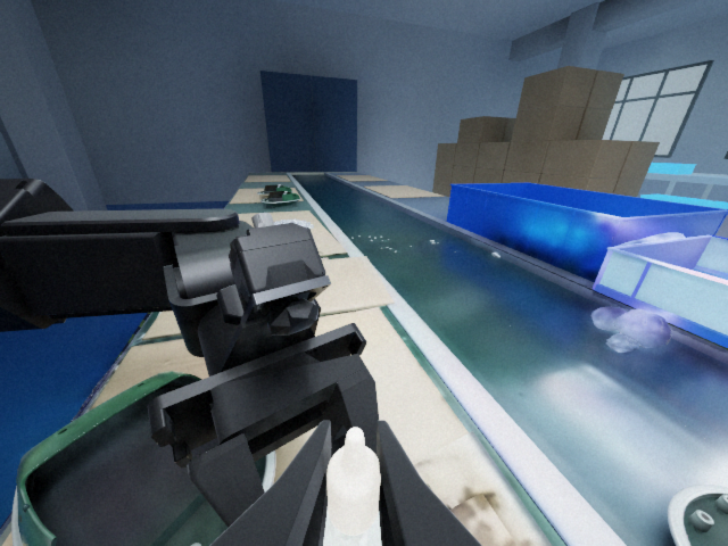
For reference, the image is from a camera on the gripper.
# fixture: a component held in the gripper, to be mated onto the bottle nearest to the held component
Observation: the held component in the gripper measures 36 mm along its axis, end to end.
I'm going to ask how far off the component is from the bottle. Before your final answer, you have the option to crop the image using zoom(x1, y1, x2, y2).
zoom(270, 366, 450, 546)
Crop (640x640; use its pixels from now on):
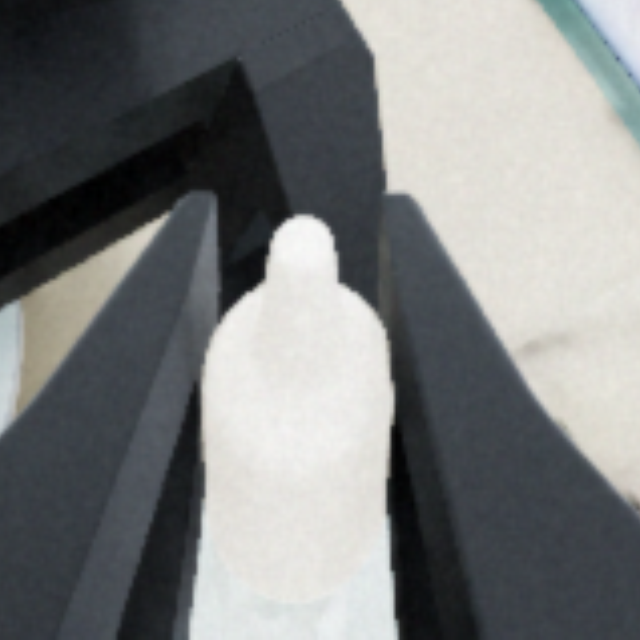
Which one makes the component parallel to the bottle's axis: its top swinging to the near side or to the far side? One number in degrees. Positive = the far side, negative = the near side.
2
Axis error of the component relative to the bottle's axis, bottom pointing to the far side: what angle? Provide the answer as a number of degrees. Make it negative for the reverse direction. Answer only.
2
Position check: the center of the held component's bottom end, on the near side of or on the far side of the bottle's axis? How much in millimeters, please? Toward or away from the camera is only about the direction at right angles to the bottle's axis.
Far side, 1.7 mm
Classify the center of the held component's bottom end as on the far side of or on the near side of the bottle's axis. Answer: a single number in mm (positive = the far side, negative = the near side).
1.7
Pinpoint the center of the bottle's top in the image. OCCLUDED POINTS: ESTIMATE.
[278, 550]
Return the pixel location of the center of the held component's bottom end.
[296, 482]
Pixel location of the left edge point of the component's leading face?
[204, 487]
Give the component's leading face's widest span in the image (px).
222 px
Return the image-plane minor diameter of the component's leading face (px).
184 px
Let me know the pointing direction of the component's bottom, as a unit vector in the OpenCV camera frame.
[0.00, 0.90, 0.44]
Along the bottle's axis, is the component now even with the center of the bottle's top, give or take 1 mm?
No
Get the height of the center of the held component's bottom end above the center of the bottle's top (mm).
7.5 mm
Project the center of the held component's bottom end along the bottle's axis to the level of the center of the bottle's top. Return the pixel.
[296, 527]
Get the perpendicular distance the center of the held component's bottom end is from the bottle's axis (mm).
2.5 mm
